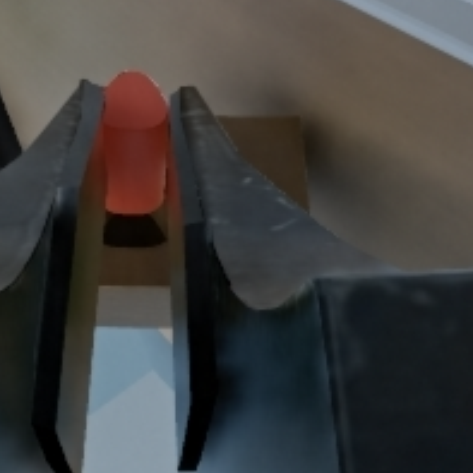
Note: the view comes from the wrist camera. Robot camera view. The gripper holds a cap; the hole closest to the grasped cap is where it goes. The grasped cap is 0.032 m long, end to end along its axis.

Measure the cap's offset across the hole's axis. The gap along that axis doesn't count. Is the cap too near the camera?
No

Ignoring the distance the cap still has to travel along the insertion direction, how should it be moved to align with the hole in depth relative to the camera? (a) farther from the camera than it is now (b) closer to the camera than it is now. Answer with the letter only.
b
